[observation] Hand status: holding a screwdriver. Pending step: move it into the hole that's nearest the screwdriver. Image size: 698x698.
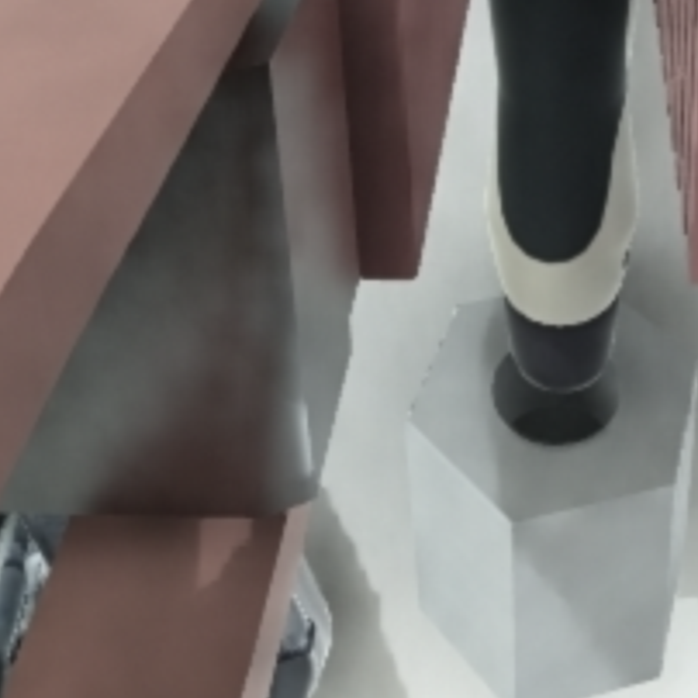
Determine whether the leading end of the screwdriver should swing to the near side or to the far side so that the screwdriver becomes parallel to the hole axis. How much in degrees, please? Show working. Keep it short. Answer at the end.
If it were straight, the screwdriver would be seen about 41° from end-on
It's seen about 38° from end-on
Its tail end leans 41 - 38 = 3° to the near side, so its leading end points to the far side
Answer: Near side, 3 degrees

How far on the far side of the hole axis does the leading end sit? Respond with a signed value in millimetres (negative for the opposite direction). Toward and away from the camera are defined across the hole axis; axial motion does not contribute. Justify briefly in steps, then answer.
Leading end at [560, 362], hole at [556, 387]
Gap along the axis ≈ 4.8 mm
Pushed straight in, it lands at [560, 390]
Its miss has a component of 3.4 px to the near side
Scale that way ≈ 6.91 px/mm
Offset = 3.4 / 6.91 = 0.5 mm
Answer: -0.5
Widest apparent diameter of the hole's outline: 129 px
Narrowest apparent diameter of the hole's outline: 110 px
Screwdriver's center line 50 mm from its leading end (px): [563, 23]
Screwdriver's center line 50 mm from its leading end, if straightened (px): [563, 8]
